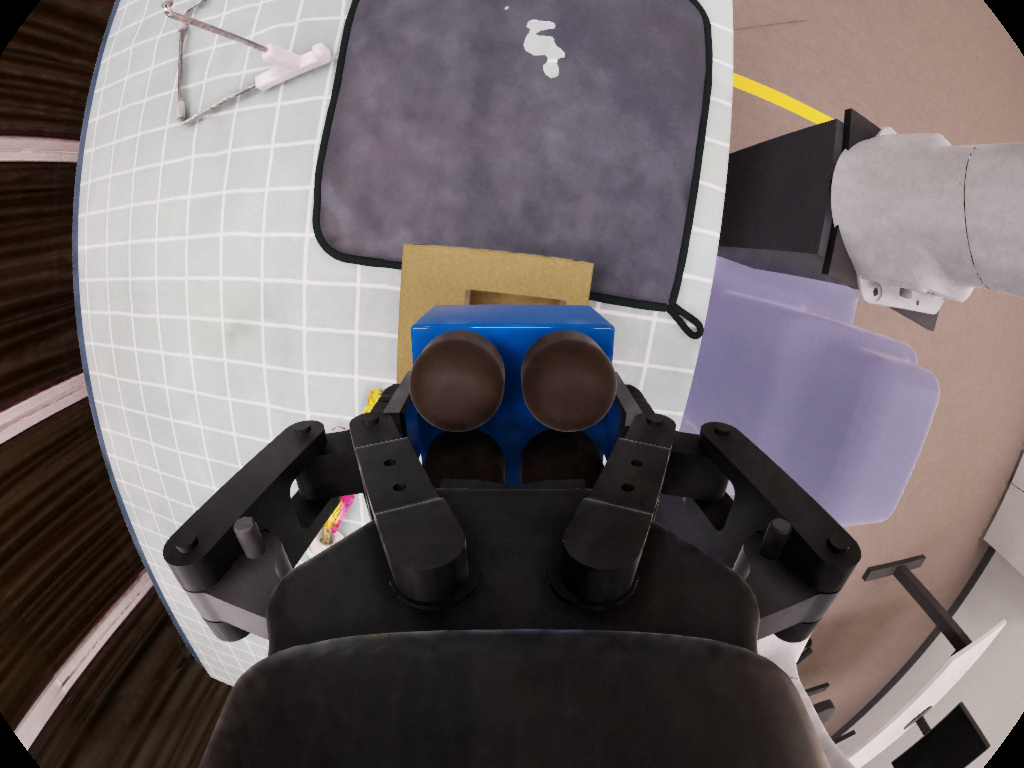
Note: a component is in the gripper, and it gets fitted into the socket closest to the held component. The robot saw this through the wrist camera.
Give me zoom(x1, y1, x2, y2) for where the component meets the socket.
zoom(320, 170, 660, 510)
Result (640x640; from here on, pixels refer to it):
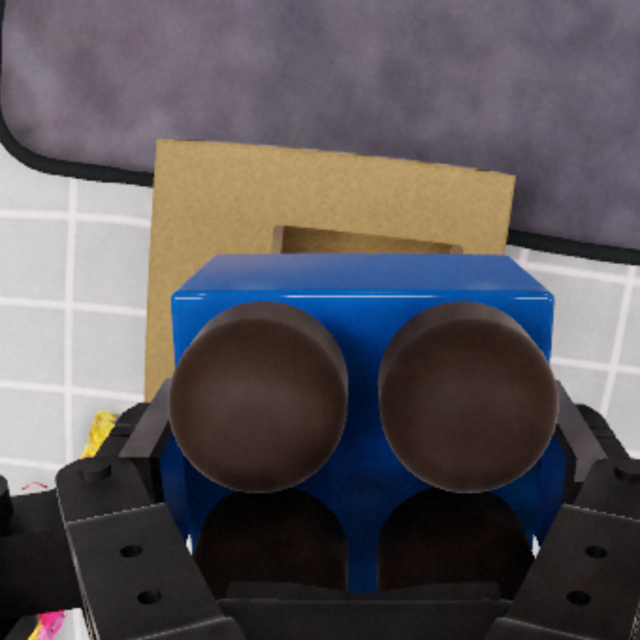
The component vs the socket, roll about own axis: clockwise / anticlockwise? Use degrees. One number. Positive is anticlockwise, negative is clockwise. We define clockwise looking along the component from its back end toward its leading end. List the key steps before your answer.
Across its leading end, its midline runs from (218, 396) to (504, 396)
Matched to the socket, that would run from (218, 381) to (502, 411)
So it's rolled about 6° anticlockwise
Answer: 6
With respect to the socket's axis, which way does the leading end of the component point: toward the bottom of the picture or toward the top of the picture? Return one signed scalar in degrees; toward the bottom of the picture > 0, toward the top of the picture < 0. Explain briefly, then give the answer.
Leading end at (361, 396)
50 mm back along its center line: (363, 502)
If it were straight, that would be at (359, 498)
The difference has a component of 4.1 px toward the bottom of the picture
At about 5.83 px/mm, that's 4.1 / 5.83 = 0.7 mm
Its back end leans asin(0.7 / 50) = 1° that way, so its leading end points toward the top of the picture
Answer: -1
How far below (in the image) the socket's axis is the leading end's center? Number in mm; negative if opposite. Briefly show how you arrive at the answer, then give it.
Leading end at (361, 396), socket at (358, 327)
Gap along the axis ≈ 102.3 mm
Pushed straight in, it lands at (363, 301)
Its miss has a component of 25.8 px toward the top of the picture
Scale that way ≈ 2.88 px/mm
Offset = 25.8 / 2.88 = 9.0 mm
Answer: -9.0
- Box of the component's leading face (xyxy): [211, 254, 511, 523]
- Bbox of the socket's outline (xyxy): [258, 224, 464, 424]
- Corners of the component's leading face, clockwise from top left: (211, 254), (511, 254), (494, 523), (227, 523)
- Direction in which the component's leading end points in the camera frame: [-0.01, -0.34, 0.94]
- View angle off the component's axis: 19°
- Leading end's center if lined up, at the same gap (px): (353, 435)
